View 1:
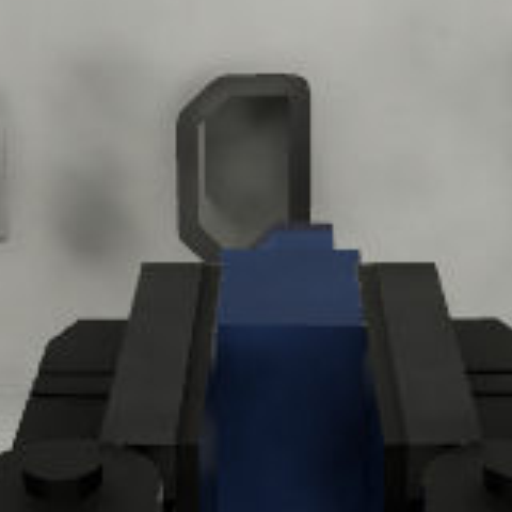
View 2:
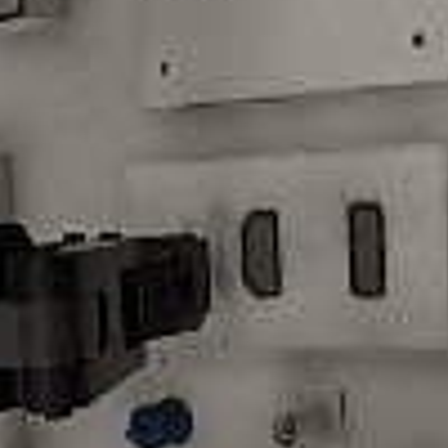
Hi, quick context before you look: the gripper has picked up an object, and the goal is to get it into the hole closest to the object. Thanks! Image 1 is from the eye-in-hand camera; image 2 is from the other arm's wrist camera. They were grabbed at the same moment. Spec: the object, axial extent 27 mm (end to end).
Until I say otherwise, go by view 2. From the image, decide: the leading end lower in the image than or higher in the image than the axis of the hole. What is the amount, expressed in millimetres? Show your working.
Leading end at (198, 274), hole at (260, 253)
Gap along the axis ≈ 31.1 mm
Pushed straight in, it lands at (274, 264)
Its miss has a component of 12.3 px toward the bottom of the picture
Scale that way ≈ 3.85 px/mm
Offset = 12.3 / 3.85 = 3.2 mm
Final answer: Lower, 3.2 mm
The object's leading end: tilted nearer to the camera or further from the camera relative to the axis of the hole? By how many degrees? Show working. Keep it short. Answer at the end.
If it were straight, the object would be seen about 43° from end-on
It's seen about 43° from end-on
Its rear end leans 43 - 43 = 0°
Final answer: 0 degrees
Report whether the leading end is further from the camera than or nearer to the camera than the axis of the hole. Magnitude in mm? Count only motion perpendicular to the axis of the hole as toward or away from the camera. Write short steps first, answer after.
View 2: leading end at (198, 274), hole at (260, 253)
View 1: leading end at (289, 311), hole at (244, 177)
Let g be the gap along the axis, d the offset away from view 2's camera, and s the offset downward in view 2
s ≈ 3.2 mm
In view 2 it looks 16.4 mm out along the axis: 0.65 g + 0.76 d - 0.01 s = 16.4
In view 1 it looks 5.3 mm across the axis (right is positive): -0.99 d + 0.16 s = 5.3
Solving: g = 30.9 mm, d = -4.8 mm
Final answer: Nearer, 4.8 mm
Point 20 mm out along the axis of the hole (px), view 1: (238, 241)
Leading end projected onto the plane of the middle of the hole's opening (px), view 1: (290, 202)
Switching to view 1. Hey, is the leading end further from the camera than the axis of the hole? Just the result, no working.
Yes
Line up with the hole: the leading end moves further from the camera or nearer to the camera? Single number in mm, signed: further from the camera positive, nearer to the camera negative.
-2.6
